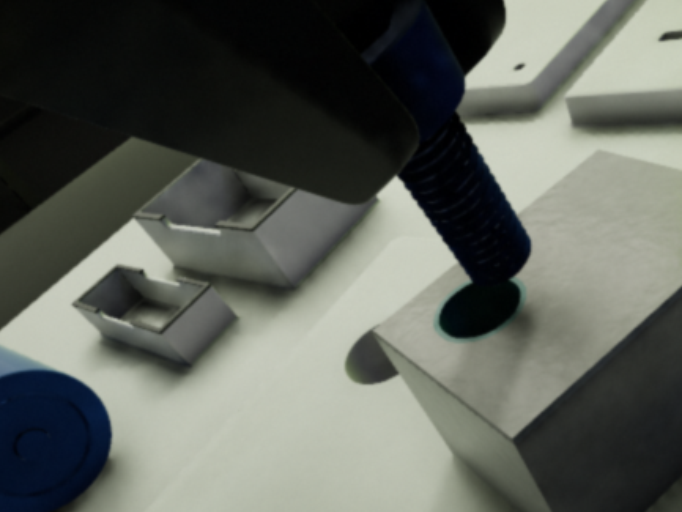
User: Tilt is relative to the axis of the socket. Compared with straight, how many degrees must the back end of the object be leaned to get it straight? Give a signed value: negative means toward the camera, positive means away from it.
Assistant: +5°

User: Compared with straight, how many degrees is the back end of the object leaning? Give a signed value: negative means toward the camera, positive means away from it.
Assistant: -5°

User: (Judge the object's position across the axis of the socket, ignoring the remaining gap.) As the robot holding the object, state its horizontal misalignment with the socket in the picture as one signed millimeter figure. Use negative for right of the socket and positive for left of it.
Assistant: -4.6 mm

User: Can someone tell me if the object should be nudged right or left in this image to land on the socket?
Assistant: It should be nudged left.

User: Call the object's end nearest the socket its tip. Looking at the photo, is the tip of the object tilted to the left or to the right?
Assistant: To the right.

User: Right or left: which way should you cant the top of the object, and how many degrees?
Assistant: Right, 7 degrees

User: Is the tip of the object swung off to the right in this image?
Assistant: Yes.
